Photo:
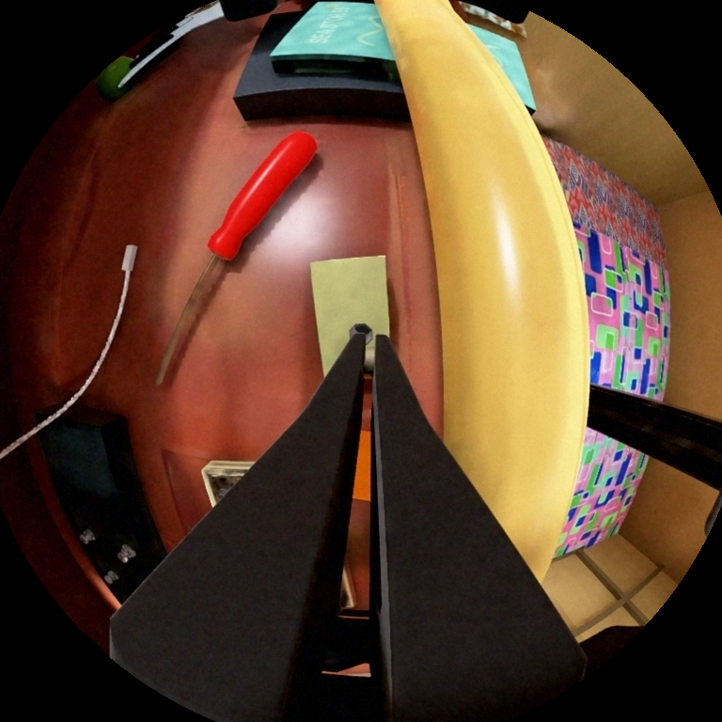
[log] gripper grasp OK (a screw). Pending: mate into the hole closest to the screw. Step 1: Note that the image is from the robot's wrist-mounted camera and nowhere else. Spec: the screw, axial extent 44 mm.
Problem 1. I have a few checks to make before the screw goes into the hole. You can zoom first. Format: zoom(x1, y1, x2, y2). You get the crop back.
zoom(290, 300, 400, 410)
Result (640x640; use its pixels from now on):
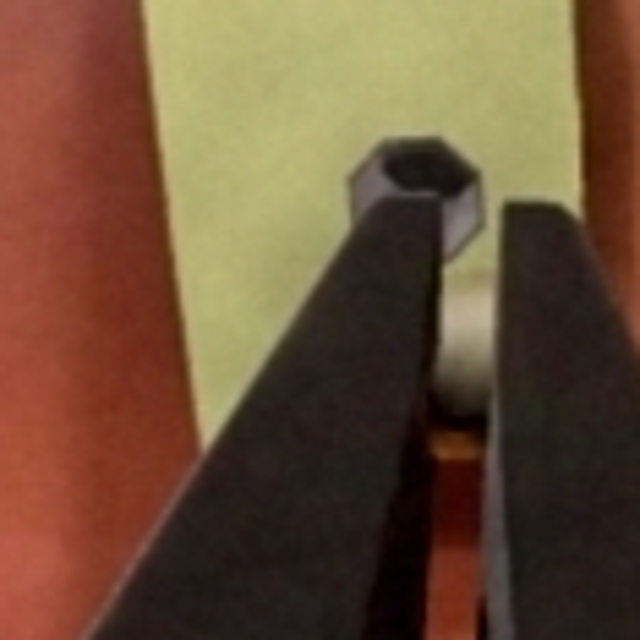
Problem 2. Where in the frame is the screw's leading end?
[474, 325]
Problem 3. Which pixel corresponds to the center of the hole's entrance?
[416, 202]
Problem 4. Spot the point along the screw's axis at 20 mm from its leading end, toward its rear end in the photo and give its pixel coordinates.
[468, 357]
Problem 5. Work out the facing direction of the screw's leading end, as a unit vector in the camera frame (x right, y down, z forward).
[0.05, -0.11, 0.99]
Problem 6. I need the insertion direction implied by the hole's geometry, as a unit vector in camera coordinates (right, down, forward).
[0.09, -0.39, 0.92]
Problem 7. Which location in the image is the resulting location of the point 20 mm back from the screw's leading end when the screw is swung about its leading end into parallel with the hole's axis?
[454, 461]
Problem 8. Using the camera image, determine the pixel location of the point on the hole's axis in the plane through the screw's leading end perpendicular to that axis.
[390, 288]
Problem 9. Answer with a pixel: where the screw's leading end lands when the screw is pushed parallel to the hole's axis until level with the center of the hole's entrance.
[487, 234]
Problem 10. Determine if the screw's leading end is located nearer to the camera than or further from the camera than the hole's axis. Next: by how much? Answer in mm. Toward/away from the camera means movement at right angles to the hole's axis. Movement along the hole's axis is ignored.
1.3 mm further
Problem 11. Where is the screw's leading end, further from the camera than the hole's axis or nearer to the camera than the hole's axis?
further
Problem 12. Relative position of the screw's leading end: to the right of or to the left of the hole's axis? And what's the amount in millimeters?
5.9 mm right
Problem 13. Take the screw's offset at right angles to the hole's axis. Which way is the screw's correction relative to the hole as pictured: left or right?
Left
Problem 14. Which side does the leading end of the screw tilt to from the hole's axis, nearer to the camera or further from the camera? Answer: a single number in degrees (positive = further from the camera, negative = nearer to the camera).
17.1
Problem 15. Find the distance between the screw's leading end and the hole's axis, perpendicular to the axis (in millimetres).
6.1
